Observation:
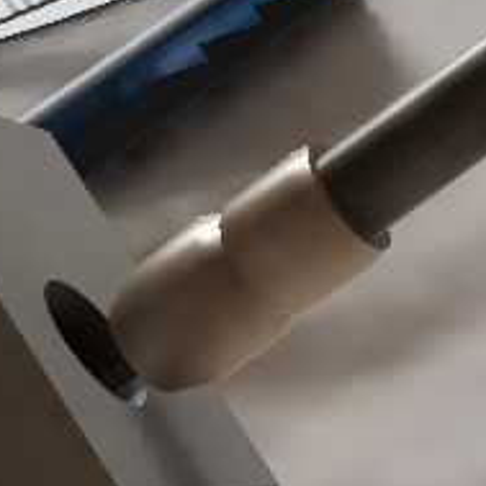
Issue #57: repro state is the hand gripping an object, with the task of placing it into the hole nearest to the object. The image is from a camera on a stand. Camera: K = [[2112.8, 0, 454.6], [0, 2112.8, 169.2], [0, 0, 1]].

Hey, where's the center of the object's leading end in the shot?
[137, 353]
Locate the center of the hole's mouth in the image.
[95, 342]
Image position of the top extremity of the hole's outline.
[48, 280]
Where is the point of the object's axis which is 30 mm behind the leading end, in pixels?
[386, 168]
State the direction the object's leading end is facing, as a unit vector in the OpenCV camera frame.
[-0.78, 0.57, 0.27]
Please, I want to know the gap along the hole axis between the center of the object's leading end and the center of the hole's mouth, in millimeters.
1 mm
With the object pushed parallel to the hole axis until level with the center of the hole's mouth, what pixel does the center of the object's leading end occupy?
[128, 359]
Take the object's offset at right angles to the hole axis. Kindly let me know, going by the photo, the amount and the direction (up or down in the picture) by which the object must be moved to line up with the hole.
Up, 3 mm
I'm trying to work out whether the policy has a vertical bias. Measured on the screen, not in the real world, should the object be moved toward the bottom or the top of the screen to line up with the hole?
Top
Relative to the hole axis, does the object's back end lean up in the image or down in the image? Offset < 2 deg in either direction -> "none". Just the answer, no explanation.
none
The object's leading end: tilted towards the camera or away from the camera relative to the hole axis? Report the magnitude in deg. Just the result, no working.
Away, 8.3 deg
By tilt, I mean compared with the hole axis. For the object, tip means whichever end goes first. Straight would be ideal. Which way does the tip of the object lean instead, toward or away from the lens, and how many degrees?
Away from the lens, 8.3°
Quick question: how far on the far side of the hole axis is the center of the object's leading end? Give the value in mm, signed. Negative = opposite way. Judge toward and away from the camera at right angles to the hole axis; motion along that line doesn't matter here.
5
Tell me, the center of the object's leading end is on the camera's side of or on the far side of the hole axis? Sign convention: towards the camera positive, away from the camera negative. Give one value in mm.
-5
